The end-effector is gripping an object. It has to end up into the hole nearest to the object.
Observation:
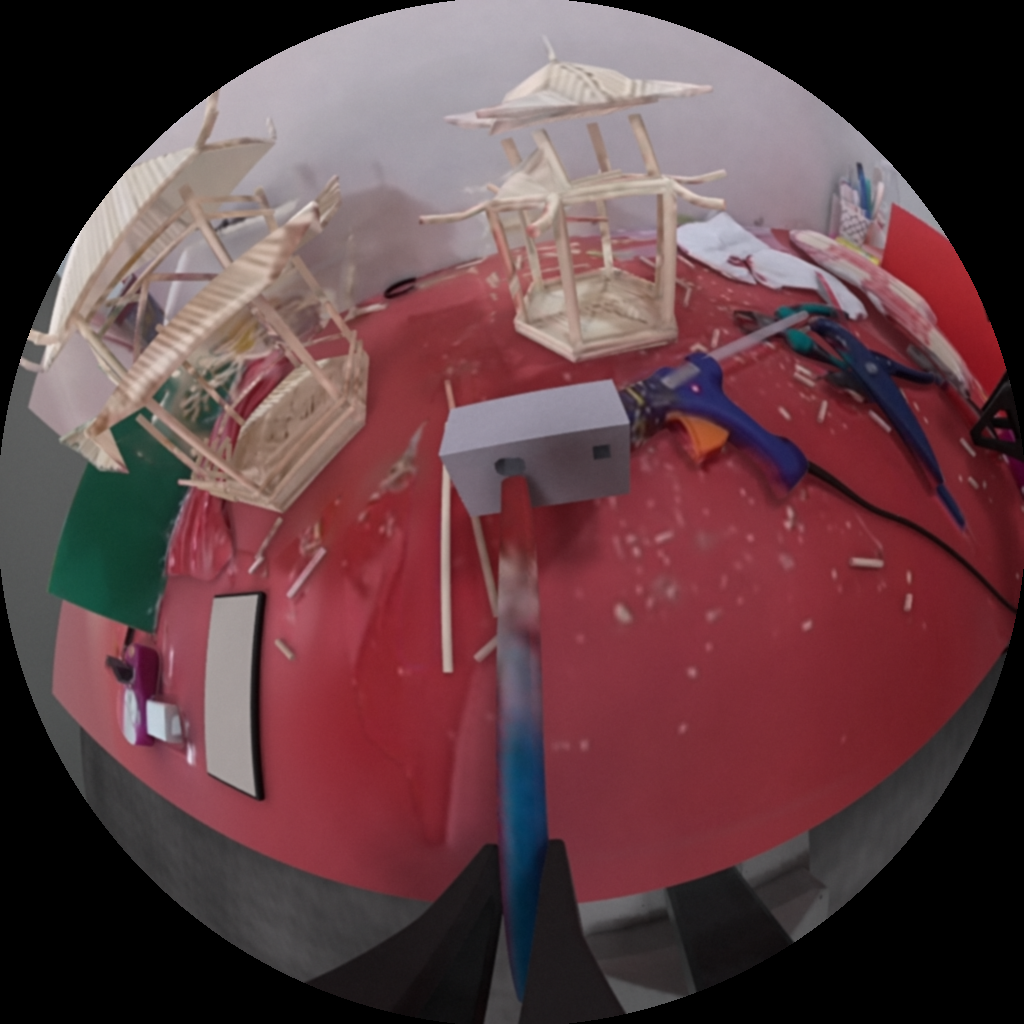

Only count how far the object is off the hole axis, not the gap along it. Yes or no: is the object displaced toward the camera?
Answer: No
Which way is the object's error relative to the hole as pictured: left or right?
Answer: Right
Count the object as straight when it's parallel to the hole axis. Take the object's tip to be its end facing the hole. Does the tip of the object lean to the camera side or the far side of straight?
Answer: It leans to the camera side, by 5°.
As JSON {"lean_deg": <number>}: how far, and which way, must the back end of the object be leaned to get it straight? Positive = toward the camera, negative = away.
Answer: {"lean_deg": 5}
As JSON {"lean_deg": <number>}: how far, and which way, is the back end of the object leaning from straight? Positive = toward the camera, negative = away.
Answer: {"lean_deg": -5}
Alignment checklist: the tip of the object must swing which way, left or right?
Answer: right
